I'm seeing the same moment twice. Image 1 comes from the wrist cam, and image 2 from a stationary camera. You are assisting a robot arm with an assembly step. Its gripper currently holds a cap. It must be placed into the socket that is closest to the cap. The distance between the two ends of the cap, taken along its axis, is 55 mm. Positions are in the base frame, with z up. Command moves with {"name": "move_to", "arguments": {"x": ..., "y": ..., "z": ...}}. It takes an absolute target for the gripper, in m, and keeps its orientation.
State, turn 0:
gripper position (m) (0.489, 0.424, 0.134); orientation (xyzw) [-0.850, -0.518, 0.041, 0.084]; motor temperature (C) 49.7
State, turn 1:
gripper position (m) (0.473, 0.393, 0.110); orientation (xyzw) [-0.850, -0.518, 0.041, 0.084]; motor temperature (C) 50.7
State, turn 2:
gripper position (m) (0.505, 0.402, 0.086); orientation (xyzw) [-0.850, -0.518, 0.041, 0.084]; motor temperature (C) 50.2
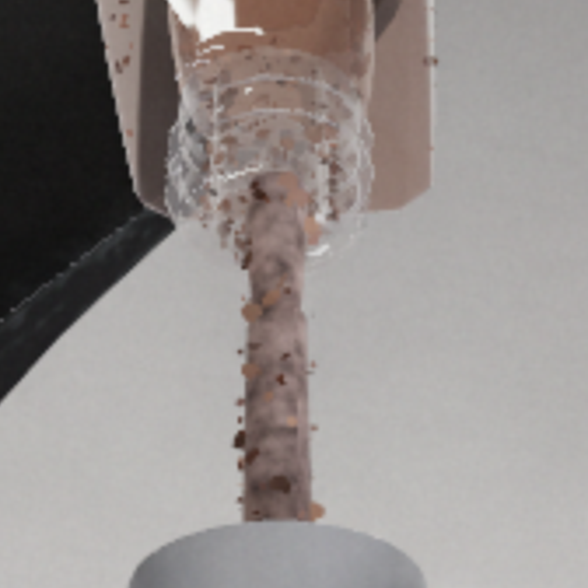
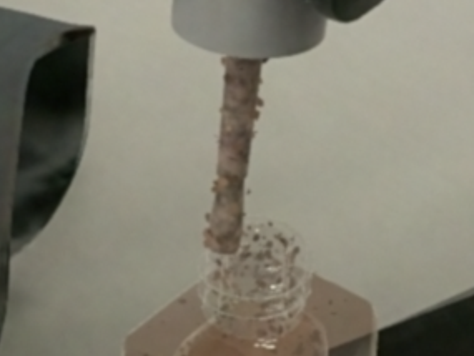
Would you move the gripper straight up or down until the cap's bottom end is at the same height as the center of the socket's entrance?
{"name": "move_to", "arguments": {"x": 0.505, "y": 0.402, "z": 0.085}}
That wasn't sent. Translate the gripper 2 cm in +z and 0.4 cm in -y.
{"name": "move_to", "arguments": {"x": 0.505, "y": 0.398, "z": 0.106}}
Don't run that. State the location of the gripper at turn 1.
(0.473, 0.393, 0.110)
